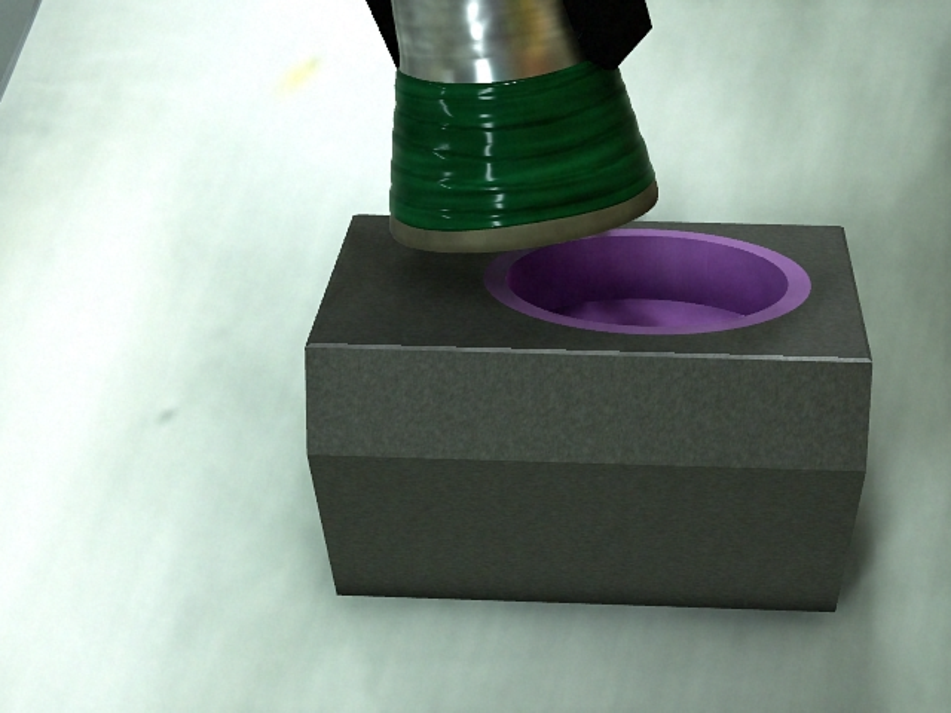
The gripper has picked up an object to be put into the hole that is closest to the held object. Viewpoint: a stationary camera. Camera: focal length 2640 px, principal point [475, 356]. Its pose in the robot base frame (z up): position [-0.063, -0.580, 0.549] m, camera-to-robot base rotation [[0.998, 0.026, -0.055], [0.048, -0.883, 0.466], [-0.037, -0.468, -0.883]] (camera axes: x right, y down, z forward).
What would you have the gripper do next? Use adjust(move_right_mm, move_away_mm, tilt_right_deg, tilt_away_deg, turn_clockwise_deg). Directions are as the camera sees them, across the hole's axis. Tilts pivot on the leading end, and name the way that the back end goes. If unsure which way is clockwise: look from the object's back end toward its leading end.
adjust(26.2, -4.4, 8, -2, 0)

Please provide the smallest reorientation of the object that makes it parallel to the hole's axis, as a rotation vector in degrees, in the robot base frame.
[2, 6, -5]

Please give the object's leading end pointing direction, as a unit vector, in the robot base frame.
[0.14, -0.69, -0.71]

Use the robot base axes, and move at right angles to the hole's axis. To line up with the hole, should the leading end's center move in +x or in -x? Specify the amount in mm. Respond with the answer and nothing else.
26.3 mm +x
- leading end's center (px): [524, 214]
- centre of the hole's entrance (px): [646, 278]
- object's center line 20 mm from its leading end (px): [512, 123]
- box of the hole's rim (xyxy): [505, 235, 788, 326]
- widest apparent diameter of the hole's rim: 282 px
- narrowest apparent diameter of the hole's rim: 90 px
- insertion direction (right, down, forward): [0.00, 0.94, 0.35]
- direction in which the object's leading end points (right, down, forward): [0.14, 0.94, 0.30]
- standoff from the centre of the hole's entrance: 12.5 mm
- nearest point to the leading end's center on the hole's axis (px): [648, 222]
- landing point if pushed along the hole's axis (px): [524, 269]
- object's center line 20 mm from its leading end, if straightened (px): [526, 123]
